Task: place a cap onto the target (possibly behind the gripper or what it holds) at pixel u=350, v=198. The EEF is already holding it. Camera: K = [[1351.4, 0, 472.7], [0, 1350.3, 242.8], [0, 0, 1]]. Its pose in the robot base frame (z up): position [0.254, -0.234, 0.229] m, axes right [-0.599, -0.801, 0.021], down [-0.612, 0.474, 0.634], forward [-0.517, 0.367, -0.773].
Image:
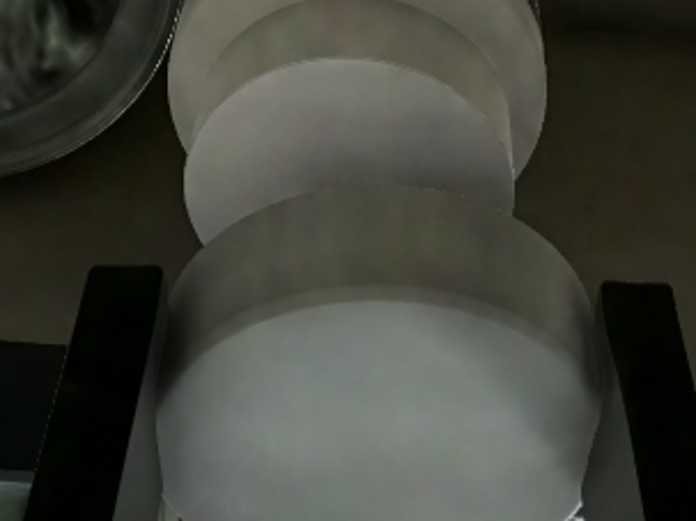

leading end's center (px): (380, 347)
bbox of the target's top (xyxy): [186, 59, 515, 319]
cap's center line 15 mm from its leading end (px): (378, 455)
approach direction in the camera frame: [-0.02, -0.63, 0.77]
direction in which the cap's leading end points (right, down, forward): [-0.04, -0.67, 0.74]
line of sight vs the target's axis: 38 deg
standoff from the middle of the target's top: 26.0 mm
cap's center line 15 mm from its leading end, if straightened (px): (375, 450)
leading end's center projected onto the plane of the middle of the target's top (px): (386, 203)

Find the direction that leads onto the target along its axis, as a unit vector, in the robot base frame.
[0.00, 0.00, -1.00]

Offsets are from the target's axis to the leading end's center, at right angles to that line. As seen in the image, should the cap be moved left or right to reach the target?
Left

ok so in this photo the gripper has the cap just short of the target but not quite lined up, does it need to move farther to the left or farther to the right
farther to the left

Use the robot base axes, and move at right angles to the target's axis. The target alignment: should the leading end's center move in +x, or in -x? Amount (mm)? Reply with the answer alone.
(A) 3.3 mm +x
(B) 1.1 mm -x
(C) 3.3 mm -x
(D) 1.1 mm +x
A

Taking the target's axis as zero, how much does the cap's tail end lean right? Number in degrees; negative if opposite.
1

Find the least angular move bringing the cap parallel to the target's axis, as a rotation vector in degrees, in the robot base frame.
[1, 3, 0]

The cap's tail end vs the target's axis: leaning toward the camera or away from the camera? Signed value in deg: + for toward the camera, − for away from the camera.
-2

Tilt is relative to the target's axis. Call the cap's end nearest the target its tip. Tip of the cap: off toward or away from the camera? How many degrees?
Toward, 2°
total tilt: 3 deg
